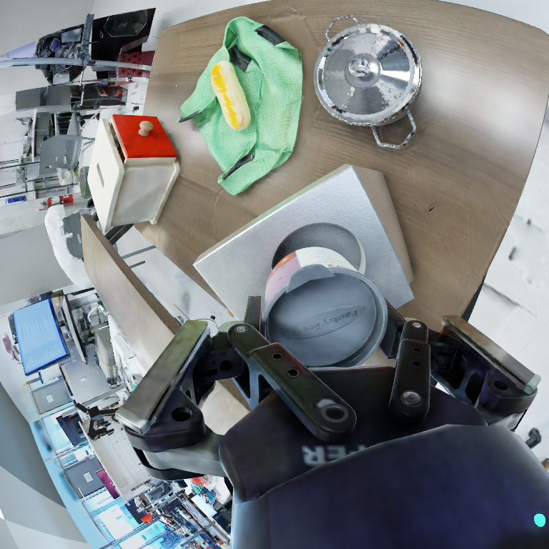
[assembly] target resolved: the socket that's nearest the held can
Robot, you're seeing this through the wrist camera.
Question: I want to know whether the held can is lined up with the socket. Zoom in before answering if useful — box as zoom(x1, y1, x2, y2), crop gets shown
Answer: zoom(220, 180, 430, 390)
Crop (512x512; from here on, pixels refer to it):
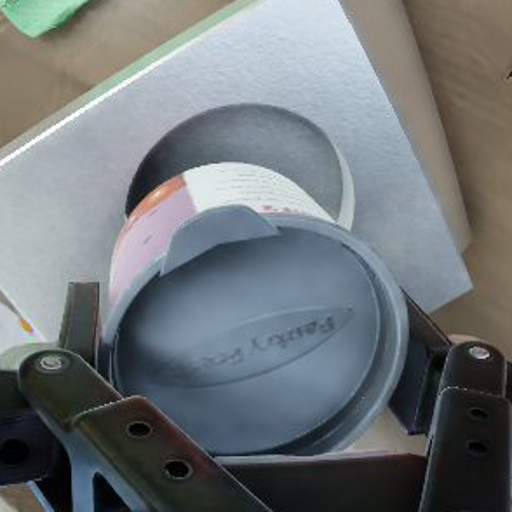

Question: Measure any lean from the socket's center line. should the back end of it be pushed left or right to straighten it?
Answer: left

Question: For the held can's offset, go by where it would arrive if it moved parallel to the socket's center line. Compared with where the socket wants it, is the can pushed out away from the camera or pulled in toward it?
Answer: Pushed out

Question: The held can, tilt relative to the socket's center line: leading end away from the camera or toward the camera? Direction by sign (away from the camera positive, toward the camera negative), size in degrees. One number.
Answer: +4.0

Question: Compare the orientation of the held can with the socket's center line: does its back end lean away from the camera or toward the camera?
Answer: toward

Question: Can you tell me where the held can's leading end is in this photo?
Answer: (222, 269)

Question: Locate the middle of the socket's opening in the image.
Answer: (242, 217)

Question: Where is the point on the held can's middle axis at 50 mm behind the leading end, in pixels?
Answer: (257, 365)

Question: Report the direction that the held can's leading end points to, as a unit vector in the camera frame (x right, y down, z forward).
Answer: [-0.03, -0.35, 0.94]

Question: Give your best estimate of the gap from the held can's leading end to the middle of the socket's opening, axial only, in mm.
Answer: 7.7 mm

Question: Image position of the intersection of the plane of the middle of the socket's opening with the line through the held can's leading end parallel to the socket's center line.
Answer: (219, 256)

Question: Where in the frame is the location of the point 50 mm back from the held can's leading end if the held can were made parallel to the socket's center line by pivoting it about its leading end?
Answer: (248, 381)

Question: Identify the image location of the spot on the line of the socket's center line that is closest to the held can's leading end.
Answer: (246, 229)
